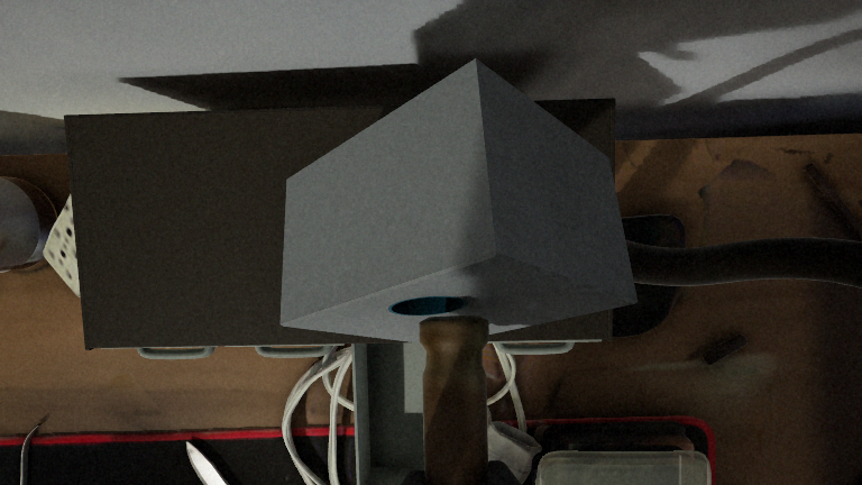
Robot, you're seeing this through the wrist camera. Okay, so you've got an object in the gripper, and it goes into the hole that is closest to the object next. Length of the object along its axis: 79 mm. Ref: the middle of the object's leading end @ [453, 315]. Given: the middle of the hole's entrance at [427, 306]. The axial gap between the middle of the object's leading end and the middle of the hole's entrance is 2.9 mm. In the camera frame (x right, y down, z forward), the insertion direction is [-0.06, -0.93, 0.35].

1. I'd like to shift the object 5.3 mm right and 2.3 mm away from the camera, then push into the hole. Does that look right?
Not yet. That move goes the wrong way. Tilt the object's rear end 11° toward the camera, pivoting on its leading end. Shift the object 5.3 mm left and 2.3 mm away from the camera. Then guide it straight in.
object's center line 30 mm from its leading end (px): [461, 466]
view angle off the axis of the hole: 76°
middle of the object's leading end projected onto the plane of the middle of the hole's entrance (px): [452, 302]
